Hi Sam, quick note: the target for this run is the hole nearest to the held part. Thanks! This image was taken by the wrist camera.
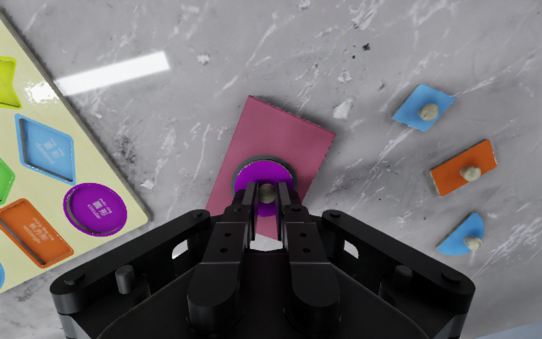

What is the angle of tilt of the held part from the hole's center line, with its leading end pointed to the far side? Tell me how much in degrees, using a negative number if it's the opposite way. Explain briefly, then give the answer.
If it were straight, the held part would be seen about 22° from end-on
It's seen about 21° from end-on
Its back end leans 22 - 21 = 1° to the near side, so its leading end points to the far side
So: 1
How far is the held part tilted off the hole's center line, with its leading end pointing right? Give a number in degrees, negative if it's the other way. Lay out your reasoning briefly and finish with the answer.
Leading end at [264, 188]
10 mm back along its center line: [264, 193]
If it were straight, that would be at [264, 193]
The difference has a component of 0.8 px left
At about 1.48 px/mm, that's 0.8 / 1.48 = 0.5 mm
Its back end leans asin(0.5 / 10) = 3° that way, so its leading end points right
So: 3
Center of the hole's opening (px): [264, 187]
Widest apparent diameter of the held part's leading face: 59 px
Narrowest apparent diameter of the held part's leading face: 55 px
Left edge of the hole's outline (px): [235, 189]
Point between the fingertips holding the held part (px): [266, 199]
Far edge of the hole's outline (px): [266, 213]
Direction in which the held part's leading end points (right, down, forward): [-0.01, -0.29, 0.96]
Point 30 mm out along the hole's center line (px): [266, 205]
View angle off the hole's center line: 22°
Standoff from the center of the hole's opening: 5.1 mm
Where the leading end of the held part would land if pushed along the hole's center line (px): [264, 185]
